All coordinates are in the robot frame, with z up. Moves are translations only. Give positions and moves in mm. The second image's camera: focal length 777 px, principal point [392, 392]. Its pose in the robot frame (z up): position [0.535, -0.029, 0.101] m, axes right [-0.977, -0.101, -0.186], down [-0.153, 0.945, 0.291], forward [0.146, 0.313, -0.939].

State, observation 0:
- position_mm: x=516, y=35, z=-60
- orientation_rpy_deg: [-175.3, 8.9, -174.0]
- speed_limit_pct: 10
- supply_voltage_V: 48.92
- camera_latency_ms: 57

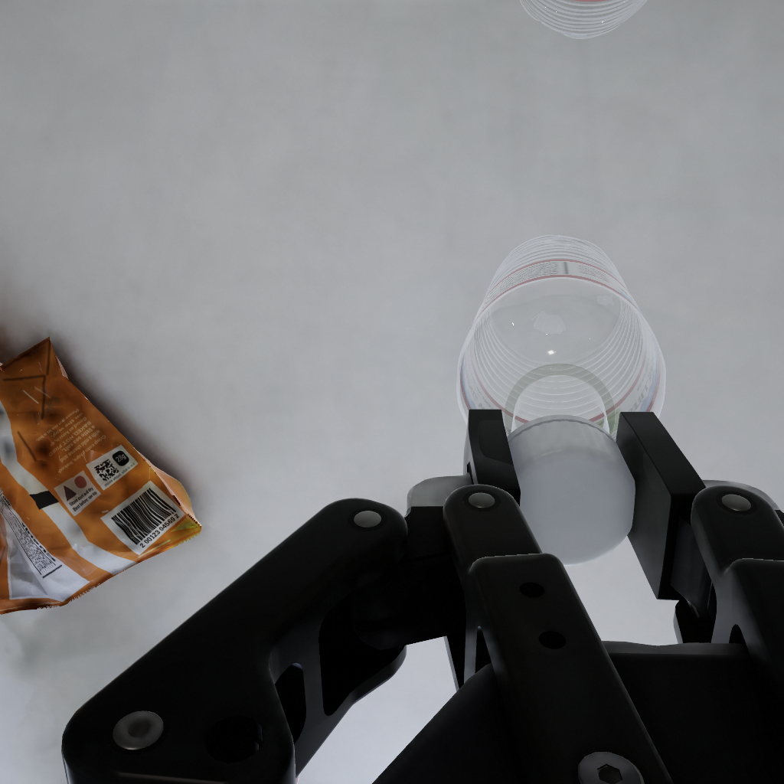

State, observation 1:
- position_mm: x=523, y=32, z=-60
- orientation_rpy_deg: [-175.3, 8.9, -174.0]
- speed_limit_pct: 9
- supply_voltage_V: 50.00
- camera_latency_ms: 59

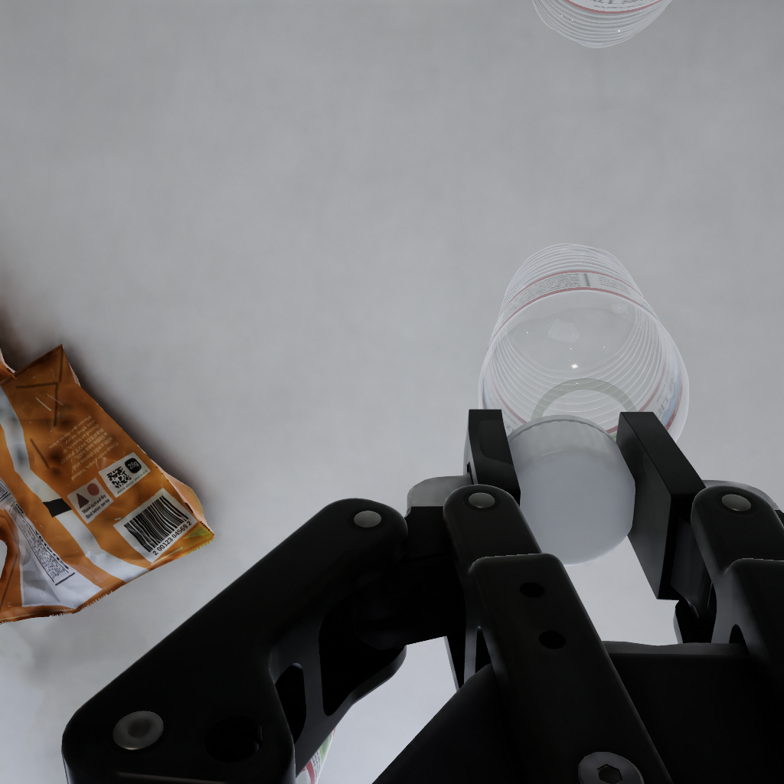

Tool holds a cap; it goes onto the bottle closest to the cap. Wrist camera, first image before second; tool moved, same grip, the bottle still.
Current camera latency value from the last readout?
59 ms
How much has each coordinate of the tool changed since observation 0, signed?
x=7, y=-3, z=0
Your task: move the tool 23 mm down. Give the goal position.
x=523, y=32, z=-83
